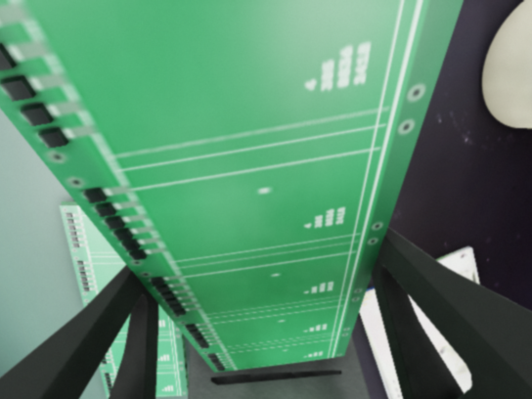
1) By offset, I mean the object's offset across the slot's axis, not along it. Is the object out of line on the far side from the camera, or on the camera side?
On the far side from the camera, 4 mm.
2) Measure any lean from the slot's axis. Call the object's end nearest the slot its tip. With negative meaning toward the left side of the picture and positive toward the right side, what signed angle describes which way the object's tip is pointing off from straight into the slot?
+8°
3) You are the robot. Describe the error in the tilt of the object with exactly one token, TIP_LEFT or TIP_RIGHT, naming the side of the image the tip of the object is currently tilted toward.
TIP_RIGHT
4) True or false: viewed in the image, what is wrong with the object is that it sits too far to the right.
False
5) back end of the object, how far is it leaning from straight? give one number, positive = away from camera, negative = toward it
-9°
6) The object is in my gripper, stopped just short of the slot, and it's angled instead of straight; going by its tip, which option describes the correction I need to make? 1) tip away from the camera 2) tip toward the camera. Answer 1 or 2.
2
